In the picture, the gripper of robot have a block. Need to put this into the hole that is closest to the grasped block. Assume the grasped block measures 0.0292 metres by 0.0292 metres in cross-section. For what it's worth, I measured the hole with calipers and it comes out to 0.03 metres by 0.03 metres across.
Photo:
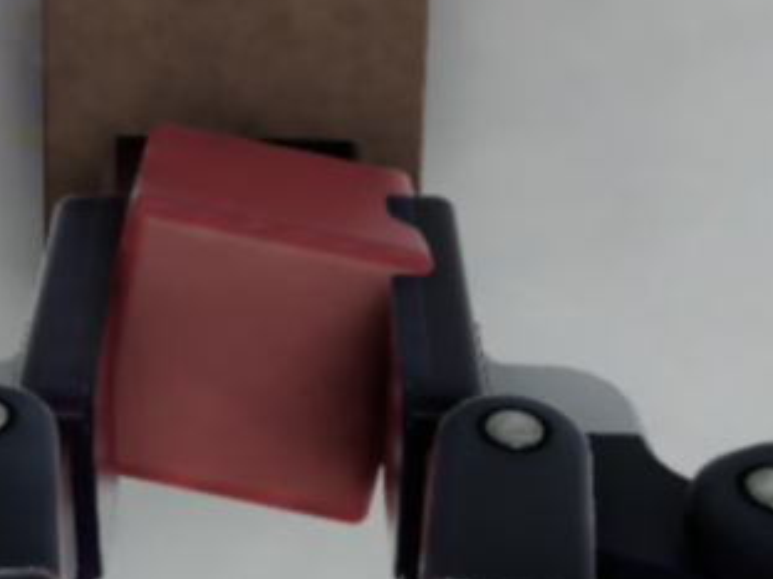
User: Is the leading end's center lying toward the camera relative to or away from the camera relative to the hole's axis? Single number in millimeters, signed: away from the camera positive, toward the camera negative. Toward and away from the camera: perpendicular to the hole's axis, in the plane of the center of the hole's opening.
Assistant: -2.0
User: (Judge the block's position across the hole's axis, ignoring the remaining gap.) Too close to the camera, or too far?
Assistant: Too close.
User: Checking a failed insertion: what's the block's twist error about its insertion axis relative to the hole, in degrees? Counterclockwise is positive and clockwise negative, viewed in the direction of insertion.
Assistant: -11°
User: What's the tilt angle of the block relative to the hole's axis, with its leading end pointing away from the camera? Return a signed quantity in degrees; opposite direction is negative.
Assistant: -5
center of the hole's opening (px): x=228, y=262
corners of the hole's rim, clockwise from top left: x=102, y=134, x=360, y=140, x=351, y=386, x=101, y=378
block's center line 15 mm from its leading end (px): x=253, y=313
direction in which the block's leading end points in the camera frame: [0.07, -0.28, 0.96]
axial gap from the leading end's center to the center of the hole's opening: 6.9 mm
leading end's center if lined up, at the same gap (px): x=226, y=278
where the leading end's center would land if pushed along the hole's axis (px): x=255, y=248
